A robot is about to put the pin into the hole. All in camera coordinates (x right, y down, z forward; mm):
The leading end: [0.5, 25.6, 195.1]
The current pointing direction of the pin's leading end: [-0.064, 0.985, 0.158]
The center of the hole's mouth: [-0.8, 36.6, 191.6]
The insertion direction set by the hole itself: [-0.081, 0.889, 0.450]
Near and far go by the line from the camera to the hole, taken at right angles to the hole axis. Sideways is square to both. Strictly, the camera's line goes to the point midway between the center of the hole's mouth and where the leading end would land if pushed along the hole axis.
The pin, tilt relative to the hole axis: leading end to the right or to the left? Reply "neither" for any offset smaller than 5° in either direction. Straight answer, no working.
neither
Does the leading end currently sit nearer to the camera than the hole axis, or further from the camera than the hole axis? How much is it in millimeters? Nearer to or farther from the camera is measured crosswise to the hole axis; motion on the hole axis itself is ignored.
further, 8.2 mm
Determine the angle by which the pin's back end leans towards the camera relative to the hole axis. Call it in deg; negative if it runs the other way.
-18
